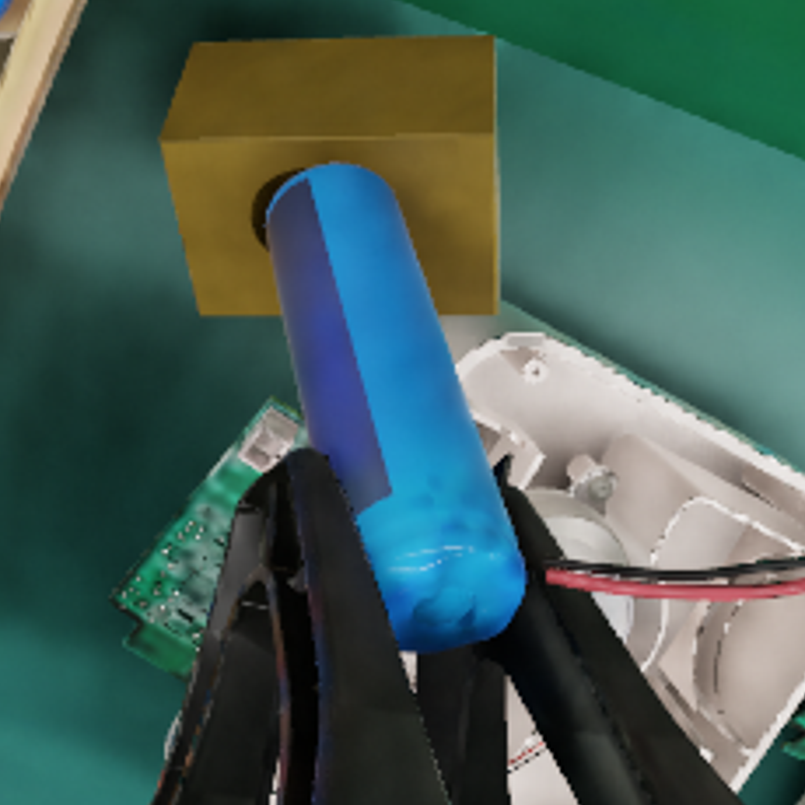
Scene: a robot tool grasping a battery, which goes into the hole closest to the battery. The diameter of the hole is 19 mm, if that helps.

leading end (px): (331, 215)
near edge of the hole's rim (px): (326, 169)
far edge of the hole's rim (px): (309, 271)
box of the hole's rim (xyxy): [250, 168, 385, 271]
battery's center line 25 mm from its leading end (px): (365, 338)
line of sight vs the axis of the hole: 41 degrees
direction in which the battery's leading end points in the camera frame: [-0.21, -0.57, 0.79]
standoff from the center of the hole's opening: 2.9 mm
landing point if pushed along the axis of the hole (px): (333, 201)
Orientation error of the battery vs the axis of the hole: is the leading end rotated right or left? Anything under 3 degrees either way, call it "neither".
left
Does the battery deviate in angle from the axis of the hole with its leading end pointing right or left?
left
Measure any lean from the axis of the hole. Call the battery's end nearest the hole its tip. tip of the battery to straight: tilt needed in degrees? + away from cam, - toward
-6°
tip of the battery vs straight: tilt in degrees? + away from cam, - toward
+6°
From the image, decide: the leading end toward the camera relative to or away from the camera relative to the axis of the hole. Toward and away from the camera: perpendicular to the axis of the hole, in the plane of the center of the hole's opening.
toward
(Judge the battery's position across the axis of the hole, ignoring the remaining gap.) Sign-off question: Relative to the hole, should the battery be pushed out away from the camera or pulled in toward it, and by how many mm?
Out away from the camera, 4.1 mm
